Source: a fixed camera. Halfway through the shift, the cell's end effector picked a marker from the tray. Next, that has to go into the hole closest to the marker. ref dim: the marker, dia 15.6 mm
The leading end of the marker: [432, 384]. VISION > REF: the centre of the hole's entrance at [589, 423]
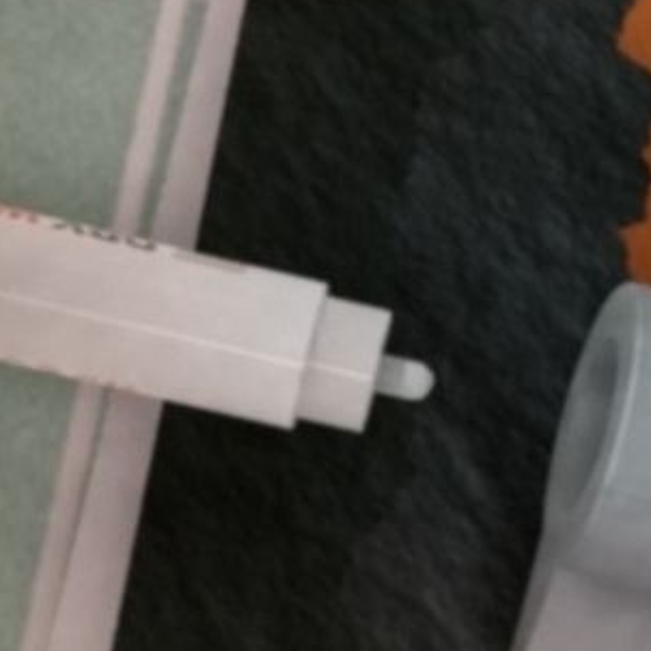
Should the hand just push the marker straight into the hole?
Not yet. Swing the marker's tail end 9° towards the camera, pivoting on its leading end. Then slide it straight in.
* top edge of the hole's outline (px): [612, 335]
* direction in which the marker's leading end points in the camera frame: [0.97, 0.23, 0.06]
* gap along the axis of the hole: 17.5 mm
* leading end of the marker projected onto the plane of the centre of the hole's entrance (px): [588, 425]
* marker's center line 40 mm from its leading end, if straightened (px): [58, 286]
